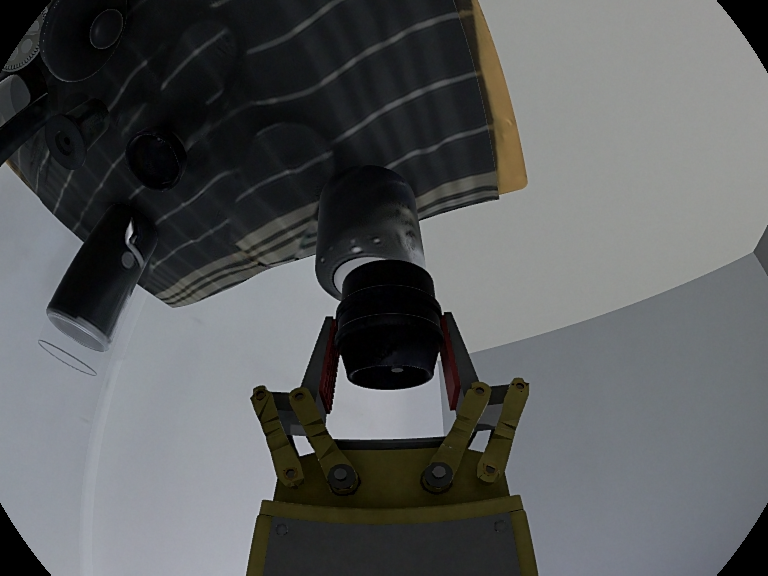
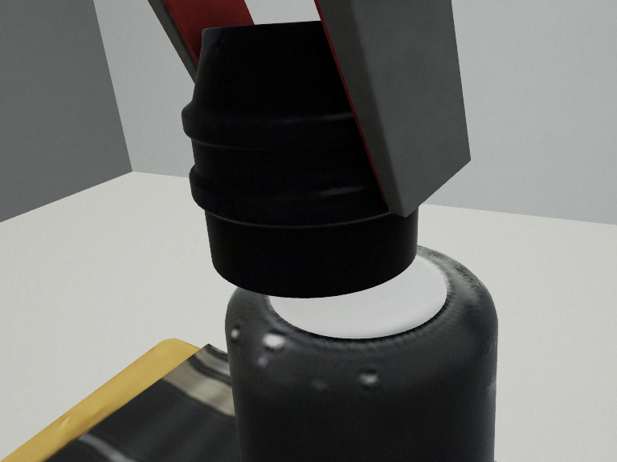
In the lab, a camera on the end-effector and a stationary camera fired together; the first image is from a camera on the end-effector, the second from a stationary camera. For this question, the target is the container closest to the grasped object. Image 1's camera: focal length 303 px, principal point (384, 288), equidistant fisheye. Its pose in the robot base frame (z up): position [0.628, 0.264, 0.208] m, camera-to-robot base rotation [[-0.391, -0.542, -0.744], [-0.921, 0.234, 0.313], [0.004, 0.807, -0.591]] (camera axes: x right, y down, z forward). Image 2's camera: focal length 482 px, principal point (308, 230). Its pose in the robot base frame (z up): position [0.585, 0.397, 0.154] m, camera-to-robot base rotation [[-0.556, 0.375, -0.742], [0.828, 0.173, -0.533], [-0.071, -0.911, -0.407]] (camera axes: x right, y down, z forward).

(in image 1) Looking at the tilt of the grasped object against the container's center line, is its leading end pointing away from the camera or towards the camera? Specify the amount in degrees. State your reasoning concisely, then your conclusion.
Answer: Leading end at (388, 288)
50 mm back along its center line: (389, 360)
If it were straight, that would be at (389, 360)
The difference has a component of 0.8 px away from the camera
At about 0.67 px/mm, that's 0.8 / 0.67 = 1.2 mm
Its tail end leans asin(1.2 / 50) = 1° that way, so its leading end points towards the camera
Final answer: 1 degree towards
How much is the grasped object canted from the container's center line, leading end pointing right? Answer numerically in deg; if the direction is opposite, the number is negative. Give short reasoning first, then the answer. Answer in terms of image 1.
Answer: Leading end at (388, 288)
50 mm back along its center line: (389, 360)
If it were straight, that would be at (389, 360)
The difference has a component of 0.9 px right
At about 1.77 px/mm, that's 0.9 / 1.77 = 0.5 mm
Its tail end leans asin(0.5 / 50) = 1° that way, so its leading end points left
Final answer: -1
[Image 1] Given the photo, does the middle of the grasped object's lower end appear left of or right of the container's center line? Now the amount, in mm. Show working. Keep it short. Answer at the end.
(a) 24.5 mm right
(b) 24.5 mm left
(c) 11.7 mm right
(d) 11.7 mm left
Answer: Leading end at (388, 288), container at (370, 282)
Gap along the axis ≈ 9.4 mm
Pushed straight on, it lands at (387, 276)
Its miss has a component of 17.3 px right
Scale that way ≈ 1.48 px/mm
Offset = 17.3 / 1.48 = 11.7 mm
Final answer: c
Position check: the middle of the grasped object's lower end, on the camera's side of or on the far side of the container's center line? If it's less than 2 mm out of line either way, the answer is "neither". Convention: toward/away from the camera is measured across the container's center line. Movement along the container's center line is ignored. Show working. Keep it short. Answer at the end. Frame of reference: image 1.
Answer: Image 1: leading end at (388, 288), container at (370, 282)
Image 2: leading end at (313, 247), container at (354, 284)
Let g be the gap along the axis, d the offset away from image 1's camera, and s the offset to the right in image 1
s ≈ 11.7 mm
In image 1 it looks 3.7 mm out along the axis: 0.8 g + 0.61 d - 0.02 s = 3.7
In image 2 it looks -11.6 mm across the axis (right is positive): 0.81 d - 0.59 s = -11.6
Solving: g = 9.3 mm, d = -5.8 mm
Final answer: camera's side
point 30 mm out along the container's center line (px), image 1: (369, 320)
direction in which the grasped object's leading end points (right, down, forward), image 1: [-0.01, -0.82, 0.57]
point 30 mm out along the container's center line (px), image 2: (351, 185)
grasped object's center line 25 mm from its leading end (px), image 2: (309, 164)
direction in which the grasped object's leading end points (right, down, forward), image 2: [0.06, 0.92, 0.39]
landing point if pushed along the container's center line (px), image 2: (316, 275)
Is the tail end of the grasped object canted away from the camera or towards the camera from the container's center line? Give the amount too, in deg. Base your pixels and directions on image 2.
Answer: 1 degree away
